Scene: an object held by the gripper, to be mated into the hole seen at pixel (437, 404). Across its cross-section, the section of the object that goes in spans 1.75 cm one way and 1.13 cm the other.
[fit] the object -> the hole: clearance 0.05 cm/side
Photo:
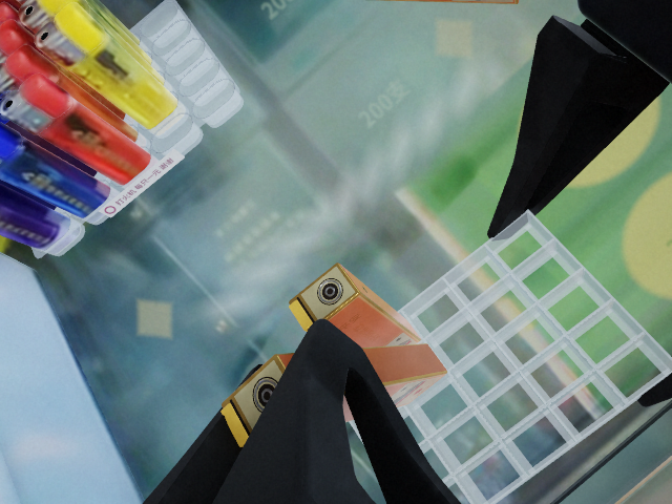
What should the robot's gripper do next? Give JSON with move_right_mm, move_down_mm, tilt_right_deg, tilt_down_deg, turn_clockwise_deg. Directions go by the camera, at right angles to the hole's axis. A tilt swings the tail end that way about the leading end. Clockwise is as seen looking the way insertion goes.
{"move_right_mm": 1.1, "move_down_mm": 7.6, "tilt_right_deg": 10, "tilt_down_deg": -10, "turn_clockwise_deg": -1}
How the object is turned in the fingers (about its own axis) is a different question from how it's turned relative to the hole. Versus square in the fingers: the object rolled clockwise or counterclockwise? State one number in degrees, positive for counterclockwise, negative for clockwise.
6
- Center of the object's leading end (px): (417, 373)
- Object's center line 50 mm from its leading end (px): (338, 388)
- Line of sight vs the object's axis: 23°
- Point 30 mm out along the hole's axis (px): (418, 397)
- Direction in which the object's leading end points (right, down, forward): [0.50, 0.11, 0.86]
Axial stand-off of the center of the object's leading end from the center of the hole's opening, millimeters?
Hard to tell from nearly end-on: roughly 14 to 37 mm. A side view would help.
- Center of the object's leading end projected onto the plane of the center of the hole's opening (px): (432, 382)
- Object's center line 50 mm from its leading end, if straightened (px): (371, 348)
